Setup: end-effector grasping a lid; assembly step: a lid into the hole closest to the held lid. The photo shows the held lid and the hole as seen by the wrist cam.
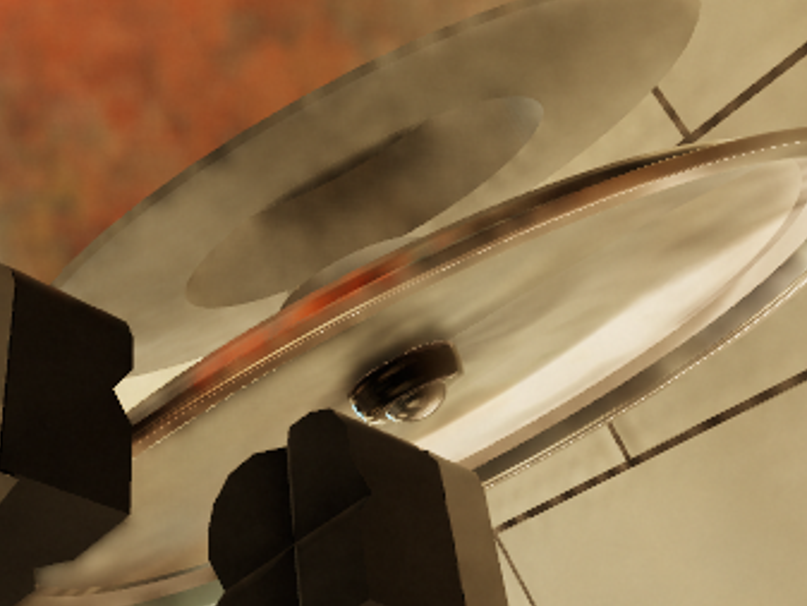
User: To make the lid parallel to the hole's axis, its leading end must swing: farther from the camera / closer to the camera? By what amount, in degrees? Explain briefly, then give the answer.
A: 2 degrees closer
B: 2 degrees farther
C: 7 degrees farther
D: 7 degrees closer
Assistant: If it were straight, the lid would be seen about 79° from end-on
It's seen about 72° from end-on
Its tail end leans 79 - 72 = 7° closer to the camera, so its leading end points farther from the camera
Answer: D
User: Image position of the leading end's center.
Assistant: (354,283)
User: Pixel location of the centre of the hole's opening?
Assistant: (365,209)
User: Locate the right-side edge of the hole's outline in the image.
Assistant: (542,113)
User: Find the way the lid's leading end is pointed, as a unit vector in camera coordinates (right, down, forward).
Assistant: [-0.40, -0.80, 0.44]
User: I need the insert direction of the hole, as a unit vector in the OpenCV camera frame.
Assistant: [-0.43, -0.84, 0.33]
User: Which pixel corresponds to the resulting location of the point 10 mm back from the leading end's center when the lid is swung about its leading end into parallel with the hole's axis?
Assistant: (402,372)
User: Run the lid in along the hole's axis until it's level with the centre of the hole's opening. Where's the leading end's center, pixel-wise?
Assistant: (323,225)
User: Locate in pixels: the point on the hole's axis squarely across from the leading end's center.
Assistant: (396,266)
